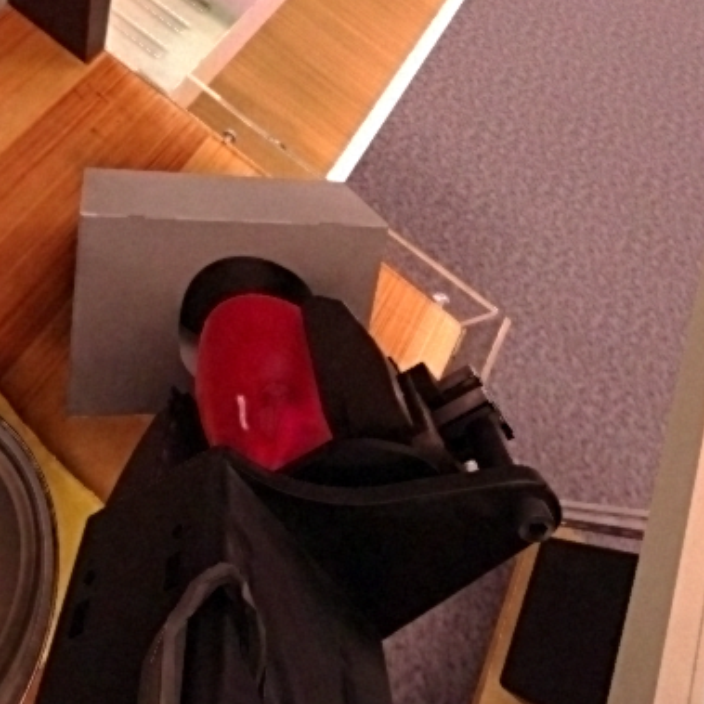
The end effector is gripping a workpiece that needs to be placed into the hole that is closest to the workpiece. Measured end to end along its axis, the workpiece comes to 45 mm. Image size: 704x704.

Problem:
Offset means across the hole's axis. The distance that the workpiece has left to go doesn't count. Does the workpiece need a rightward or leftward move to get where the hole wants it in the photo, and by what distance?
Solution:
Leftward, 1 mm

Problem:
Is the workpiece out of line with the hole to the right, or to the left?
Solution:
right

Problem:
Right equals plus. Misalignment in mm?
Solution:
1 mm

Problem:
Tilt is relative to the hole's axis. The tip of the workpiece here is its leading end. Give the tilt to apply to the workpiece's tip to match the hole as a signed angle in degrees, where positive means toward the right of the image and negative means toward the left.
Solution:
-12°

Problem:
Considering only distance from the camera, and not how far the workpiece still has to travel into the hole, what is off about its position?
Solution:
It is too far from the camera
